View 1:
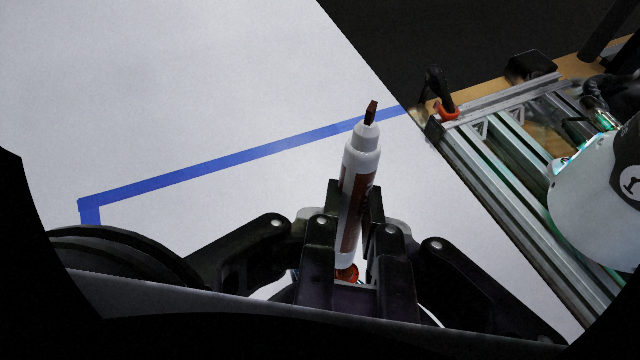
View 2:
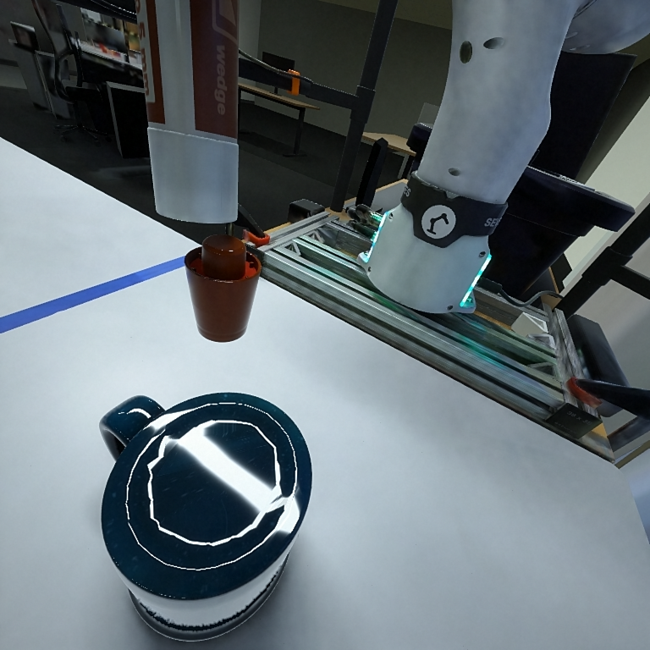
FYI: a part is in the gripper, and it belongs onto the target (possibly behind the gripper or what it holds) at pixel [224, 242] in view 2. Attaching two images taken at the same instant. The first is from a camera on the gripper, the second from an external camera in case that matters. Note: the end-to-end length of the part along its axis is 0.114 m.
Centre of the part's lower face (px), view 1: x=339, y=257
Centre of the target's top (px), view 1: x=345, y=269
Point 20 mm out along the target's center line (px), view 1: x=348, y=257
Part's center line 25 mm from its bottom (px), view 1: x=344, y=233
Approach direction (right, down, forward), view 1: [-0.03, 0.58, 0.82]
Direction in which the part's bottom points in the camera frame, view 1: [-0.08, 0.72, 0.69]
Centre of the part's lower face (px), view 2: x=198, y=215
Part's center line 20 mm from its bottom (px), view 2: x=194, y=117
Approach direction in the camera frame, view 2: [-0.23, 0.76, 0.61]
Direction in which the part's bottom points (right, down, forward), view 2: [-0.16, 0.87, 0.47]
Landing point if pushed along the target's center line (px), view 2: x=199, y=230
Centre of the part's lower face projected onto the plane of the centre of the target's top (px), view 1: x=339, y=259

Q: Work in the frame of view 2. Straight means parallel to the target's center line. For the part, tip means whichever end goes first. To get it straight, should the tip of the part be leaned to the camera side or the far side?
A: Lean it 11.2° to the far side.

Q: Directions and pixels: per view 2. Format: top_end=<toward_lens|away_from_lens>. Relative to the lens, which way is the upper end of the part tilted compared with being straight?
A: top_end=away_from_lens

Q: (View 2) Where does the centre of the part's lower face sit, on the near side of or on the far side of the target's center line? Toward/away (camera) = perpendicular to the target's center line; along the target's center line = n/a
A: Far side

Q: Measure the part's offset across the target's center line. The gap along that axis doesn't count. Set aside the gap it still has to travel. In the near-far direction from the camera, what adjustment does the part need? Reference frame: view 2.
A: Move it nearer the camera.

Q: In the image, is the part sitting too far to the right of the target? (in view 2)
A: No

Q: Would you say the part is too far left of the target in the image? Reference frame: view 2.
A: Yes

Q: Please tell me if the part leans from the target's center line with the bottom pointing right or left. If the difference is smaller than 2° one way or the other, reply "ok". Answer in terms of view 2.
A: ok
